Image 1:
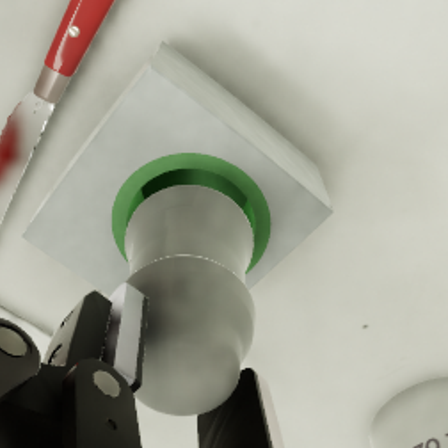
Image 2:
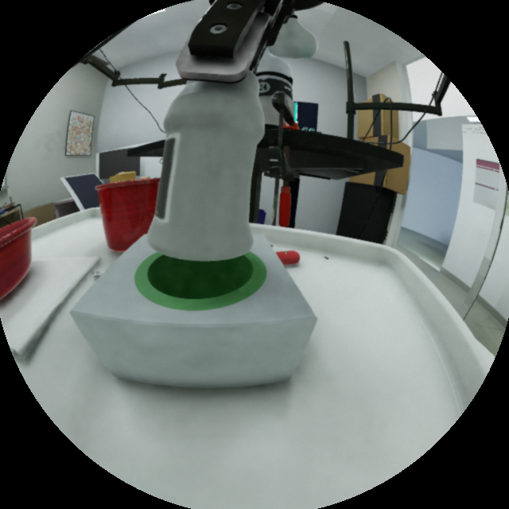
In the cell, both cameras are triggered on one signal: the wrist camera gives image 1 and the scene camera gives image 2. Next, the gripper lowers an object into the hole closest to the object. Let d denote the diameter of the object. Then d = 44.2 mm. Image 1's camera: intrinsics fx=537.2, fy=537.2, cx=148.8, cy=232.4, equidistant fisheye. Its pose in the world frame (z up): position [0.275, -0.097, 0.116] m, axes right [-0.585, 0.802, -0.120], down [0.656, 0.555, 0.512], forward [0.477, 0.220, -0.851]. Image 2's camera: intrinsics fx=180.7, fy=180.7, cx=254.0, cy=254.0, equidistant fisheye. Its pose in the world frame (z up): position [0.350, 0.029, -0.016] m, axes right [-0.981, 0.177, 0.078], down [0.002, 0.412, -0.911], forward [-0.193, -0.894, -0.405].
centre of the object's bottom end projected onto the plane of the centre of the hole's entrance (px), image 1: (191, 225)
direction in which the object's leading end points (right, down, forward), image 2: [-0.15, 0.92, 0.36]

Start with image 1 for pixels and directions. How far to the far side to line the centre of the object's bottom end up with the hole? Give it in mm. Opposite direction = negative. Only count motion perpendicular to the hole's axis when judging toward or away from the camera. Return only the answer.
0.7
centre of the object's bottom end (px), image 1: (189, 243)
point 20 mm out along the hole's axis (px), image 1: (187, 257)
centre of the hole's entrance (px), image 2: (199, 265)
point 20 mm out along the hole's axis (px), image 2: (198, 221)
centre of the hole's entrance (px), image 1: (190, 227)

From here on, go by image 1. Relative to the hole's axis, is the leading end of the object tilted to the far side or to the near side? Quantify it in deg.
5° to the far side
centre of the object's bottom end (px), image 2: (200, 239)

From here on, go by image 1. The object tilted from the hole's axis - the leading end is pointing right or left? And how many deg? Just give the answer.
1° left

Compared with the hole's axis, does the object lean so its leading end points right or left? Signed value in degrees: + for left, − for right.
1
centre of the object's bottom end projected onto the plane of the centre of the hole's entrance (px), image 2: (201, 265)
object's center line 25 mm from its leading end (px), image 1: (186, 280)
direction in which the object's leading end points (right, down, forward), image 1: [0.09, -0.44, 0.89]
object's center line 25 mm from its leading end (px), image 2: (205, 178)
